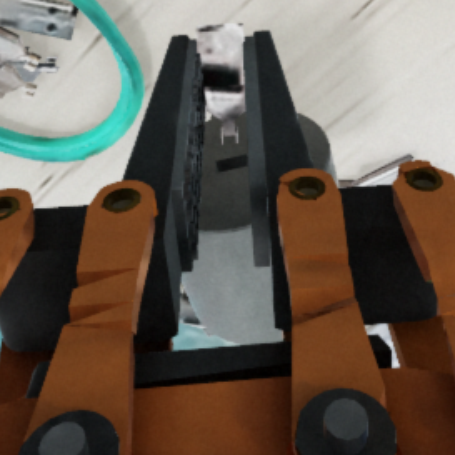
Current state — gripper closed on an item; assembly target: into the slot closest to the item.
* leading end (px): (229, 139)
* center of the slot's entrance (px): (236, 162)
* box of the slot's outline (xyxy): [214, 151, 259, 173]
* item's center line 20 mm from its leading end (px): (224, 78)
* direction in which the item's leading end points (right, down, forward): [0.04, 0.87, 0.49]
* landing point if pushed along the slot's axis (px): (238, 166)
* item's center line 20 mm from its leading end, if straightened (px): (210, 80)

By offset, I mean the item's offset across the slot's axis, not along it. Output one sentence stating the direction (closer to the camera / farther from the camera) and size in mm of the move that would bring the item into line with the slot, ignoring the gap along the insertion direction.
Move it 2.0 mm farther from the camera.

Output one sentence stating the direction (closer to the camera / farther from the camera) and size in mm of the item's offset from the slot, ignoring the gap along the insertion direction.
The item is 2.0 mm closer to the camera.

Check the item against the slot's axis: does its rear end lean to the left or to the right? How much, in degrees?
right, 10.3°

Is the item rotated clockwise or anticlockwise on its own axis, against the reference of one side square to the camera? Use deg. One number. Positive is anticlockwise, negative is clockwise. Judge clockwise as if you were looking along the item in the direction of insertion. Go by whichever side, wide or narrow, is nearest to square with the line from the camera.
-2.8
